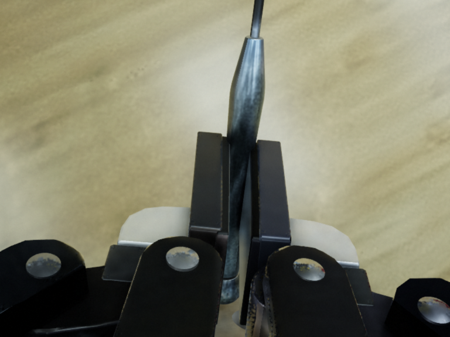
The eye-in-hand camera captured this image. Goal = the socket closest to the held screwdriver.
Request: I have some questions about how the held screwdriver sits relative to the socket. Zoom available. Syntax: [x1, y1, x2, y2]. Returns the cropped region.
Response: [90, 77, 350, 337]
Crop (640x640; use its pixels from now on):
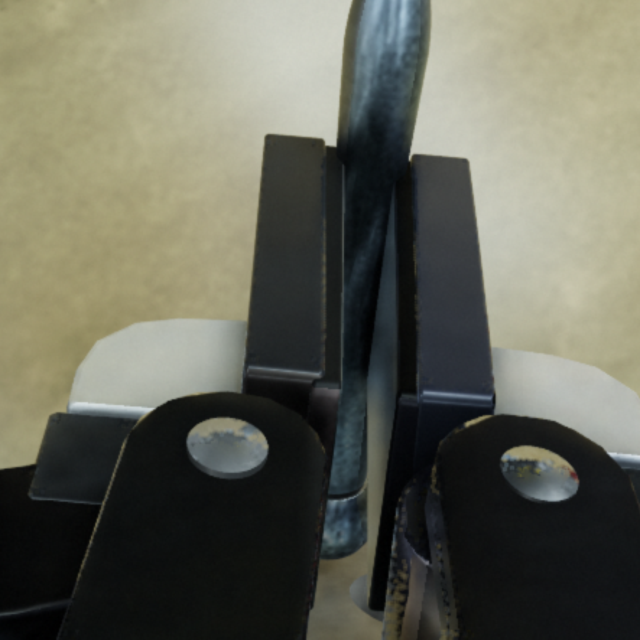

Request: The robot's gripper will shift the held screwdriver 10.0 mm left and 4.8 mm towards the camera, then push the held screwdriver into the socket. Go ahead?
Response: Not yet. That move goes the wrong way. Swing the held screwdriver's back end 16° away from the camera, pivoting on its leading end. Shift the held screwdriver 10.0 mm right and 4.8 mm towards the camera. Then guide it straight in.

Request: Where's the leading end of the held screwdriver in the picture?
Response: [323, 534]

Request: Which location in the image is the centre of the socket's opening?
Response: [411, 600]

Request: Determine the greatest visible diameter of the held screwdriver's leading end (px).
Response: 95 px

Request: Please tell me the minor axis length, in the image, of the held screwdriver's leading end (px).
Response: 62 px

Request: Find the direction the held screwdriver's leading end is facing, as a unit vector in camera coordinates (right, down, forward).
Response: [-0.10, 0.90, 0.43]

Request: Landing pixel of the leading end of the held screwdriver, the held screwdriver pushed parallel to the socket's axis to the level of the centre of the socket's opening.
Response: [319, 562]

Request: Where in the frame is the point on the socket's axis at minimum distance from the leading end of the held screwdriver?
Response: [416, 571]

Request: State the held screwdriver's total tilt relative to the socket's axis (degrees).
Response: 16°
